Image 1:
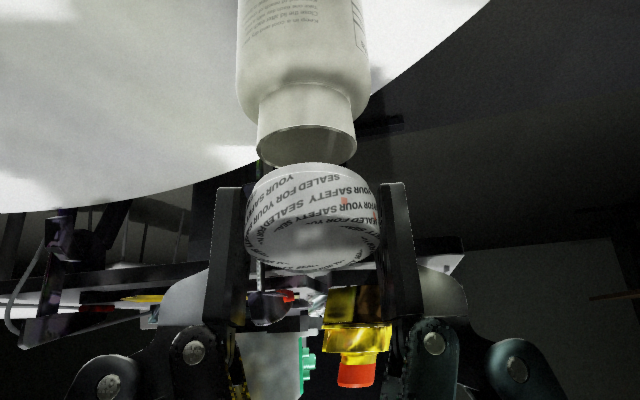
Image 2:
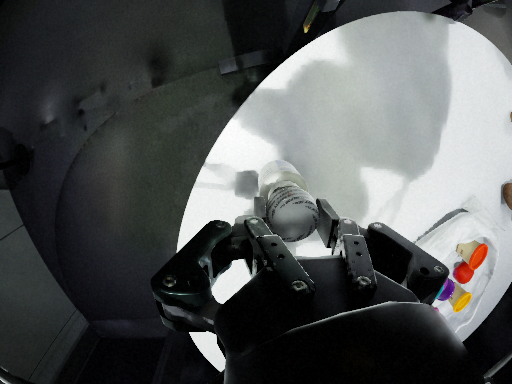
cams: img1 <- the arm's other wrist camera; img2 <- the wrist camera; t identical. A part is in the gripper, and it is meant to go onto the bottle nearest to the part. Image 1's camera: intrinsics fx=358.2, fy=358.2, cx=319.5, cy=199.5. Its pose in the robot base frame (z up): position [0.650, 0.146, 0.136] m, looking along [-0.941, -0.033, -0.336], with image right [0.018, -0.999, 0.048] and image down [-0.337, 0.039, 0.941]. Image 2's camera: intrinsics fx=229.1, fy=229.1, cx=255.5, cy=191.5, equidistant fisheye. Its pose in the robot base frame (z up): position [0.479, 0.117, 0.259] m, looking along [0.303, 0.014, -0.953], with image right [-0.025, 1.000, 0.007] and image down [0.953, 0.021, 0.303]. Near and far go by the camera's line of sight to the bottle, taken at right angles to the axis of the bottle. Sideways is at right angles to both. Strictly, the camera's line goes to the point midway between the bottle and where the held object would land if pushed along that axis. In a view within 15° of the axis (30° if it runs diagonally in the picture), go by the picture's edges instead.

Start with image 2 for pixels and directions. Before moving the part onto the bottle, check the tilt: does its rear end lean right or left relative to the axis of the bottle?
left
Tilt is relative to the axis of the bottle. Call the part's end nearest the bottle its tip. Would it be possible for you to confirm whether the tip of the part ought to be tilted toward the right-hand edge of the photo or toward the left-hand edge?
It ought to be tilted toward the left-hand edge.
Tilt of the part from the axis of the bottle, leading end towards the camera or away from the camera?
towards
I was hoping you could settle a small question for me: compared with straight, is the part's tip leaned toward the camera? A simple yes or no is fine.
Yes
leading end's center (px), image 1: (311, 197)
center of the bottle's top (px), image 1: (306, 152)
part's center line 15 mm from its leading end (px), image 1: (312, 240)
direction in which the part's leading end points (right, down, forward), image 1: [-0.04, -0.86, 0.52]
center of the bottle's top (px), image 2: (287, 203)
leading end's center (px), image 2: (289, 208)
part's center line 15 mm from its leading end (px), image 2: (292, 219)
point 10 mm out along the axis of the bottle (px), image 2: (289, 208)
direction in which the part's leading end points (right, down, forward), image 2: [-0.01, -0.49, 0.87]
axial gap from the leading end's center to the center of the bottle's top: 15.0 mm
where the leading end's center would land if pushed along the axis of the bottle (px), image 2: (286, 201)
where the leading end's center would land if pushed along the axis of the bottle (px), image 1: (309, 154)
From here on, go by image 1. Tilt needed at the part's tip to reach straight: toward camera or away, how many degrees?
Toward, 11°
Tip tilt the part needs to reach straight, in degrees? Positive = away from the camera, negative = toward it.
-11°
